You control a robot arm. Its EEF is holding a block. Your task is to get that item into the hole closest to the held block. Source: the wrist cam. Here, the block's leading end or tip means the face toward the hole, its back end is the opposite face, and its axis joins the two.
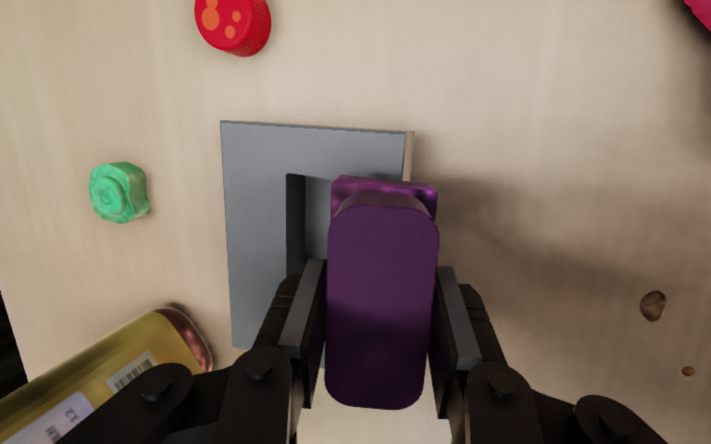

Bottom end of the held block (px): [378, 266]
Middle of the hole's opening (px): [320, 253]
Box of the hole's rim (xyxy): [285, 172, 361, 327]
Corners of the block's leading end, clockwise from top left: [337, 174], [431, 179], [414, 348], [332, 341]
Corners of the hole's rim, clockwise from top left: [285, 172], [361, 180], [352, 327], [286, 313]
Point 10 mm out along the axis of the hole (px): [311, 261]
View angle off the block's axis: 22.3°
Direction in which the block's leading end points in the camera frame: [0.07, -0.26, 0.96]
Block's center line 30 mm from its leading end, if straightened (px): [356, 307]
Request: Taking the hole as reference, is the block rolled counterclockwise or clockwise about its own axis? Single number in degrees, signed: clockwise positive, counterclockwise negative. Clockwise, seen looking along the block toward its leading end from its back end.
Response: -0.9
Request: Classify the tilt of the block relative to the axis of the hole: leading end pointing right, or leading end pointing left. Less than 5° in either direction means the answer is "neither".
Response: Left
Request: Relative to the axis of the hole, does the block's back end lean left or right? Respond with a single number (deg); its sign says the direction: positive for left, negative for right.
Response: -11.4
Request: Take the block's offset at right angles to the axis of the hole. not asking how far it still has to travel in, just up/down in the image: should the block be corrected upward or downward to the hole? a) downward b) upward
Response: a
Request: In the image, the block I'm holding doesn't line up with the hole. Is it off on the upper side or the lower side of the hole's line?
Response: upper
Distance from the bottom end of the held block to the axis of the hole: 28.5 mm
